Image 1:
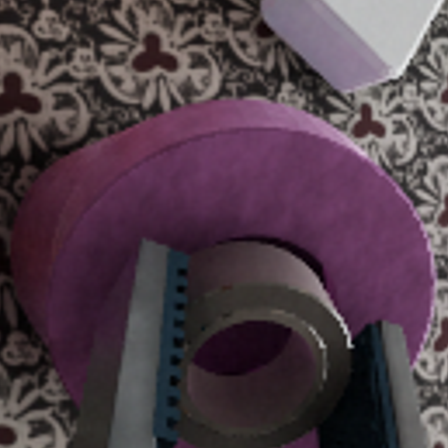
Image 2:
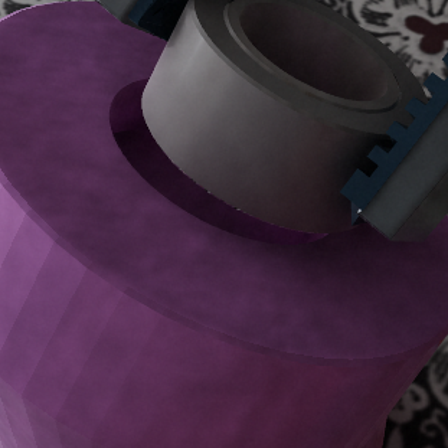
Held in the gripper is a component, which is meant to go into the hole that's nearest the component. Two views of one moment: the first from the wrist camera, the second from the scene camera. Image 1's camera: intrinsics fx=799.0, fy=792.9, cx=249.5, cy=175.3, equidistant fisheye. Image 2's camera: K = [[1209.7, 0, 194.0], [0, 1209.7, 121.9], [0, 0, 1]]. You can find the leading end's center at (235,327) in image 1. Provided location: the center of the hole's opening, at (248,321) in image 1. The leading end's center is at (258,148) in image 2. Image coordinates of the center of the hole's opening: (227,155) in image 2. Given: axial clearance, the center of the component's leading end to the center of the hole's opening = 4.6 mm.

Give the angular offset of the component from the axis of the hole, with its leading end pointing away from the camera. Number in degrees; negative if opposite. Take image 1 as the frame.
0

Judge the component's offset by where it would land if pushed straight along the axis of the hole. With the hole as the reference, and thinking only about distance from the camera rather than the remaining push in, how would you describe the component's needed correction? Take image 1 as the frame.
Further from the camera

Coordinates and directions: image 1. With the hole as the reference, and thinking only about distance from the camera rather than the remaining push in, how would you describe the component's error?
Closer to the camera than the target
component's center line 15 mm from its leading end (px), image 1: (248,365)
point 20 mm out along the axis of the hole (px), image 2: (284,54)
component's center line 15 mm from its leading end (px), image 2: (302,70)
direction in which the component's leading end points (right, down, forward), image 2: [-0.41, 0.78, 0.47]
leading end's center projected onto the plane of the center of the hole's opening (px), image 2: (245,170)
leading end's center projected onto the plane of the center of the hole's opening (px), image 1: (232,316)
